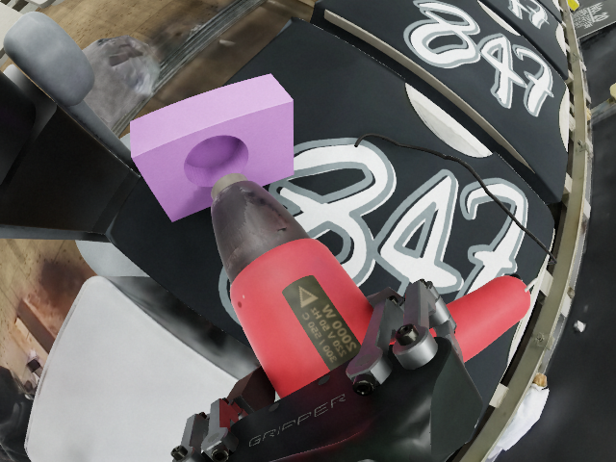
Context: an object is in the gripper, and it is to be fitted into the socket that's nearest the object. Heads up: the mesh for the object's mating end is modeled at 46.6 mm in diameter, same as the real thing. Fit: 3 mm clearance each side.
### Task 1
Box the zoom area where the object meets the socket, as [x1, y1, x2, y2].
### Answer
[70, 60, 440, 430]
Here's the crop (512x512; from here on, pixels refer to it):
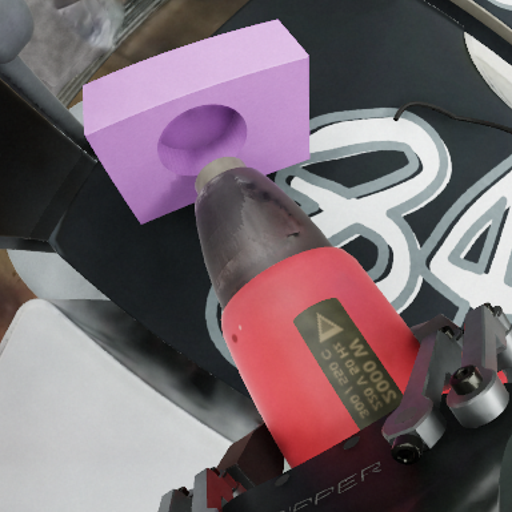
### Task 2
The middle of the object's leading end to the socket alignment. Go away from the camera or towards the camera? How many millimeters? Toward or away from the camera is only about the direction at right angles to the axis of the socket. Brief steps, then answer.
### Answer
Leading end at (220, 177), socket at (203, 142)
Gap along the axis ≈ 14.5 mm
Pushed straight in, it lands at (213, 160)
Its miss has a component of 20.6 px away from the camera
Scale that way ≈ 1.19 px/mm
Offset = 20.6 / 1.19 = 17.3 mm
Answer: Towards, 17.3 mm
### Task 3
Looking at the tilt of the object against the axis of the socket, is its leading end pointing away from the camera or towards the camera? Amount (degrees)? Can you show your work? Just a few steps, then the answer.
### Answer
If it were straight, the object would be seen about 50° from end-on
It's seen about 49° from end-on
Its rear end leans 50 - 49 = 1° towards the camera, so its leading end points away from the camera
Answer: Away, 1 deg
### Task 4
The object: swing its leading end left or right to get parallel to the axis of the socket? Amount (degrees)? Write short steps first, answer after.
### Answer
Leading end at (220, 177)
50 mm back along its center line: (257, 242)
If it were straight, that would be at (250, 247)
The difference has a component of 8.1 px right
At about 1.98 px/mm, that's 8.1 / 1.98 = 4.1 mm
Its rear end leans asin(4.1 / 50) = 5° that way, so its leading end points left
Answer: Right, 5 deg
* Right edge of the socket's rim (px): (246, 125)
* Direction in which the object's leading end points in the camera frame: [-0.52, -0.74, 0.43]
